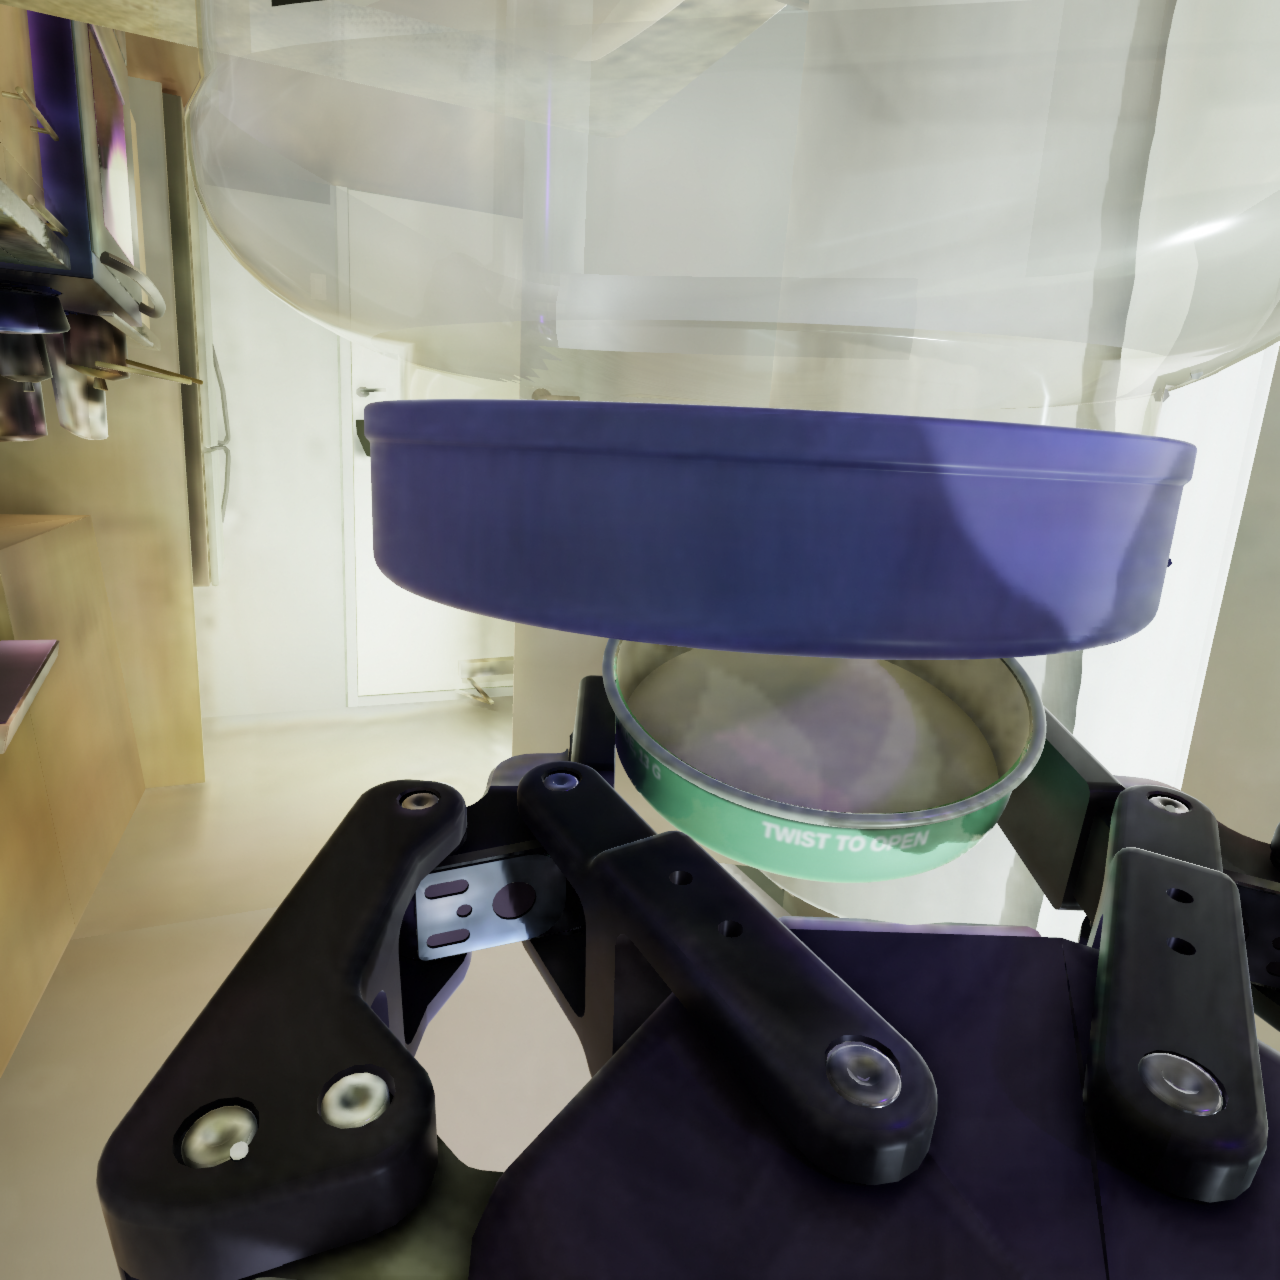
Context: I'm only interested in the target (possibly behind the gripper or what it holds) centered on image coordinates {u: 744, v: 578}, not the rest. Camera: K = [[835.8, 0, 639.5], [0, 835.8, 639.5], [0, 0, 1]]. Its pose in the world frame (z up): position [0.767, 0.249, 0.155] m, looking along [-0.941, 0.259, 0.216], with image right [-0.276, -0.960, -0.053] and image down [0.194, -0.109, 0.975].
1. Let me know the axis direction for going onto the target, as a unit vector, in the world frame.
[0.00, 0.00, -1.00]
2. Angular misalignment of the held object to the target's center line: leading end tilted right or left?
Right
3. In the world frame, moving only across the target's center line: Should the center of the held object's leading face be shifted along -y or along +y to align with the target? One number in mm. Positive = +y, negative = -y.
12.4
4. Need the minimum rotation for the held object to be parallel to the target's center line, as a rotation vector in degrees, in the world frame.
[5, 19, 0]
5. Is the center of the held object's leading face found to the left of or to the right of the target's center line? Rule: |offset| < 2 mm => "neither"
Right
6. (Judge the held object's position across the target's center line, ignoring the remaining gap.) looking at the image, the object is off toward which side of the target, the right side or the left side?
the right side
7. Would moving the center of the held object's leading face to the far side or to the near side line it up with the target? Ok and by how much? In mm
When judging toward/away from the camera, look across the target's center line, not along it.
8.8 mm to the near side
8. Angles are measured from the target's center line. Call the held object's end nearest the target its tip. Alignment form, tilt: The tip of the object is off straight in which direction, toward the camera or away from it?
The tip is off straight by 20° toward the camera.
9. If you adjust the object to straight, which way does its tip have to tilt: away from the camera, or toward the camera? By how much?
Away from the camera, 20 degrees
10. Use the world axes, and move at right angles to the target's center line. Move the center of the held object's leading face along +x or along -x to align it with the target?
+x
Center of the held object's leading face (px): (817, 666)
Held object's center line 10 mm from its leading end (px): (809, 712)
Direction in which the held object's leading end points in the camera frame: [0.04, -0.84, -0.54]
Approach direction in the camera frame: [0.05, -0.97, -0.22]
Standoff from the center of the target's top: 15.6 mm
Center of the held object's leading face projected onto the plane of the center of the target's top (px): (826, 577)
